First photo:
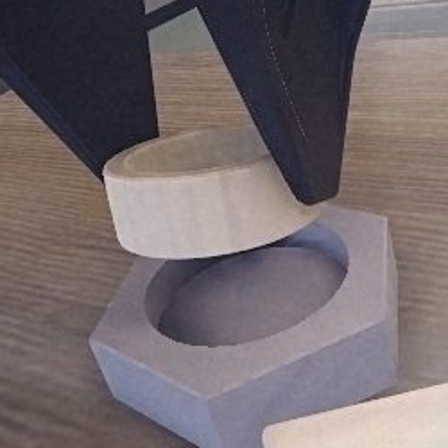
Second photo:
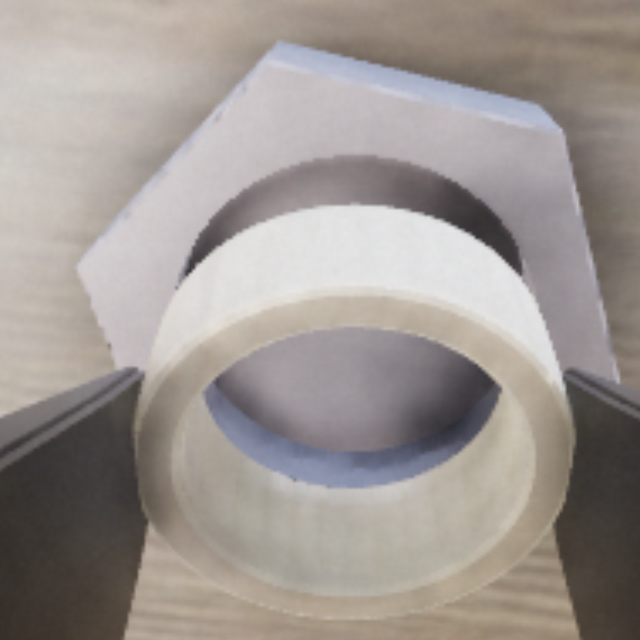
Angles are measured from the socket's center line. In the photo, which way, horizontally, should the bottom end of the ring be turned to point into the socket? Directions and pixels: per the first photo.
Right
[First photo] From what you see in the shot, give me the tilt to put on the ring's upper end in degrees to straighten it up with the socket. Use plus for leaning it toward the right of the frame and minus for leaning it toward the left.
-6°
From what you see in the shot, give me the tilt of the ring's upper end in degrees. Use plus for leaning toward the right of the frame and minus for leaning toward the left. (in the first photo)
6°
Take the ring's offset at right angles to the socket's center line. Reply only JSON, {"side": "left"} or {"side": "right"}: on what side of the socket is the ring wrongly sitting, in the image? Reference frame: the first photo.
{"side": "left"}
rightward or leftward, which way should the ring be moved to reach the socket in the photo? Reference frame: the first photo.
rightward
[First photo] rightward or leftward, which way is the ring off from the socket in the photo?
leftward
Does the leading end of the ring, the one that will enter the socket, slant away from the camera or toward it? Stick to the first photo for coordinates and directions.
toward
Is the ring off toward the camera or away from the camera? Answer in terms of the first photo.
toward the camera
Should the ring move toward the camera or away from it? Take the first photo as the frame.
away
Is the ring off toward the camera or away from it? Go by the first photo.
toward
